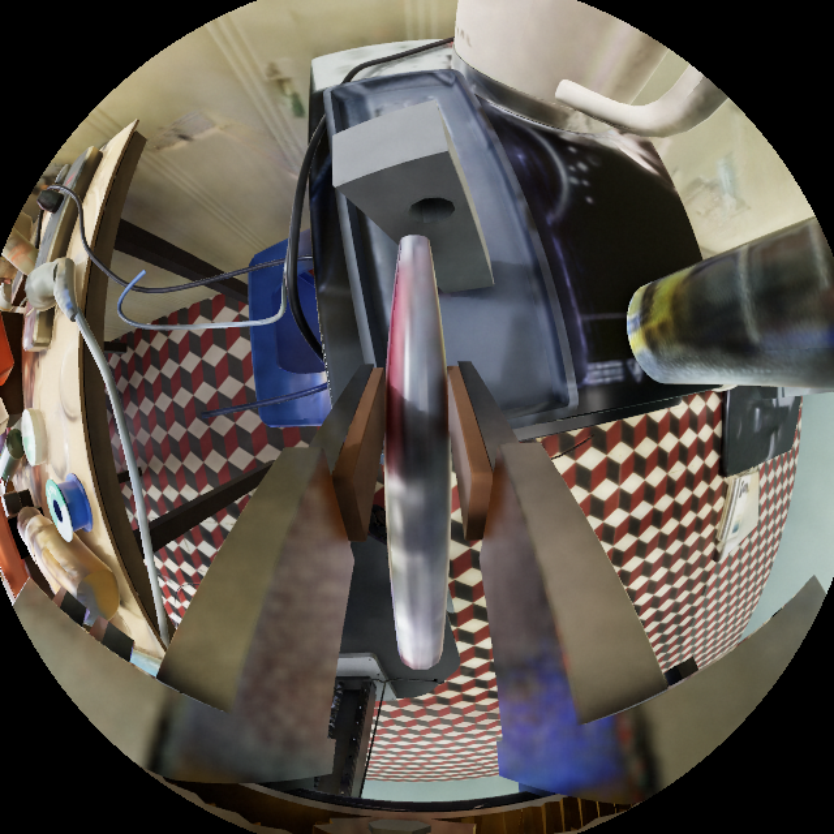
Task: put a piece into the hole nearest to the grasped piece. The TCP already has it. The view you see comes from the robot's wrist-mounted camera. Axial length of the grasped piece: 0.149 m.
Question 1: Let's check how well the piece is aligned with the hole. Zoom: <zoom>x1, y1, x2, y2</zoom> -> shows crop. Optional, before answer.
<zoom>260, 120, 530, 390</zoom>
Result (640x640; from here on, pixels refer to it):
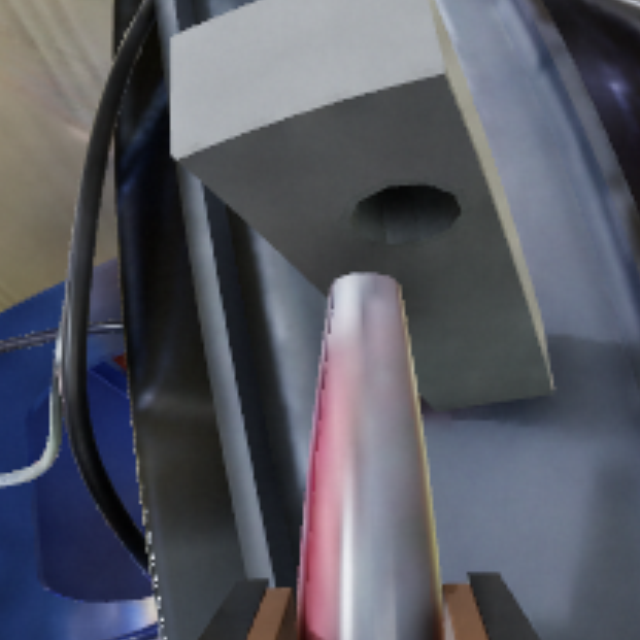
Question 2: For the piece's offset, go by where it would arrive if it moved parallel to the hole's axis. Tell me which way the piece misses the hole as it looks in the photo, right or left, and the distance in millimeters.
Left, 5 millimeters
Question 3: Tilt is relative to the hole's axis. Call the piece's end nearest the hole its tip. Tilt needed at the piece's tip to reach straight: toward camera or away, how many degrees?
Away, 5°
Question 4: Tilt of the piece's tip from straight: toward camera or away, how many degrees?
Toward, 5°
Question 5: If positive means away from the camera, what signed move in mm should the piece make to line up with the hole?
-7 mm
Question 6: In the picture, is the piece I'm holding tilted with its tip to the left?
No
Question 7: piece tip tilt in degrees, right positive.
6
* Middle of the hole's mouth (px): [405, 215]
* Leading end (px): [365, 286]
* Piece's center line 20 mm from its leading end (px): [367, 452]
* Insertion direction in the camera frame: [-0.11, -0.99, -0.09]
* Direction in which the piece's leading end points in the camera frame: [-0.01, -0.98, -0.19]
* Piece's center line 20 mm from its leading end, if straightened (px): [385, 448]
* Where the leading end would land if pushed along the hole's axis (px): [360, 250]
